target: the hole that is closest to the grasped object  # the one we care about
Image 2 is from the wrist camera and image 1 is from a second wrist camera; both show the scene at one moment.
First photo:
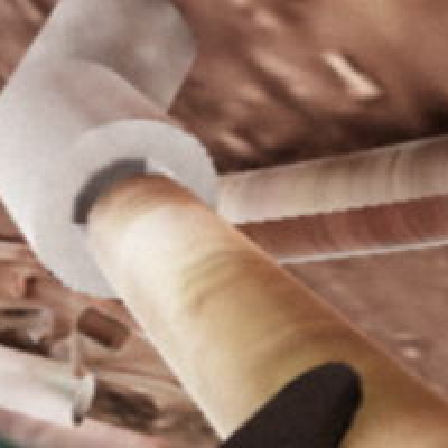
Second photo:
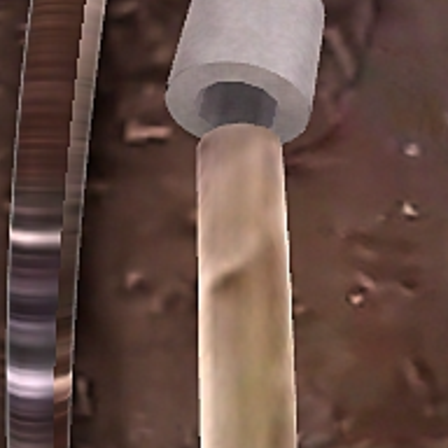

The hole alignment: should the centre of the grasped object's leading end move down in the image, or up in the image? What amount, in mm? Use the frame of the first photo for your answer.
Down, 1.8 mm
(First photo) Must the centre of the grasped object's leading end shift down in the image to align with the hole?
Yes
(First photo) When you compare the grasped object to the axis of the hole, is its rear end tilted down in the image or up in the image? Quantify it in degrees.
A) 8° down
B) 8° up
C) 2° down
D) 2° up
B
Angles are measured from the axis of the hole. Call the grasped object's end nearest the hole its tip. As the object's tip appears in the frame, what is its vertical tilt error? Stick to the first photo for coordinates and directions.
Tip tilted down
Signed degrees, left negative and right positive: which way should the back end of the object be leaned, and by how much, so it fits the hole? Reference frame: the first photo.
+6°
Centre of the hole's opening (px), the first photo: (128, 211)
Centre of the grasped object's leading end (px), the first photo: (144, 228)
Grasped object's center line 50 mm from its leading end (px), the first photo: (249, 341)
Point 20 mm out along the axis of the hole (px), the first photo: (172, 260)
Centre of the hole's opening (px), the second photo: (237, 108)
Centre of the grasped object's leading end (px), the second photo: (239, 147)
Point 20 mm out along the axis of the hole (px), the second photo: (223, 175)
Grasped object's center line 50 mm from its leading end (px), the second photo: (246, 354)
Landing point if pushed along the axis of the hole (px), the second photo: (247, 110)
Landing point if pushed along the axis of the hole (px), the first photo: (120, 202)
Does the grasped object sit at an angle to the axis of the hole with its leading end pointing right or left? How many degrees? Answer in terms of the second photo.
Left, 10°
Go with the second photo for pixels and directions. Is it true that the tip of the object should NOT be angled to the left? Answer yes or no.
yes
